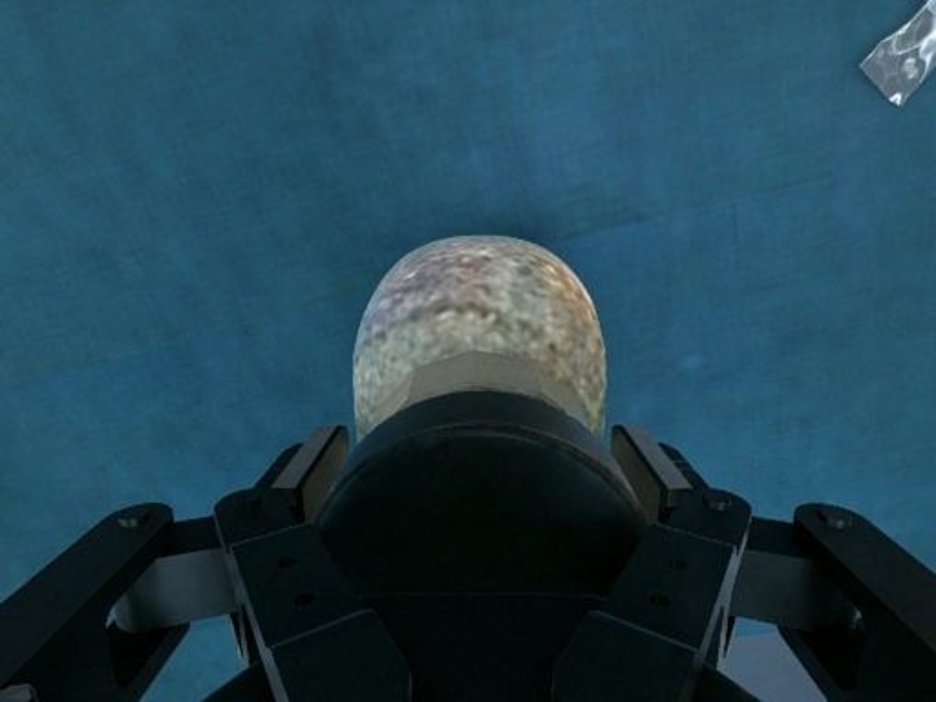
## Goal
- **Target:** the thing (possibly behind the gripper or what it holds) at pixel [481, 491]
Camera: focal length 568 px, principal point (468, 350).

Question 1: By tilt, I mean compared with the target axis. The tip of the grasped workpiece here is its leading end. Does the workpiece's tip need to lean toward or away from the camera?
It needs to lean toward the camera.
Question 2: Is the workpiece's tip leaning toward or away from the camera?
It's leaning away from the camera.
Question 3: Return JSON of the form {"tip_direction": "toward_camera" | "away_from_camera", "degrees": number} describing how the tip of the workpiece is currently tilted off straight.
{"tip_direction": "away_from_camera", "degrees": 8}
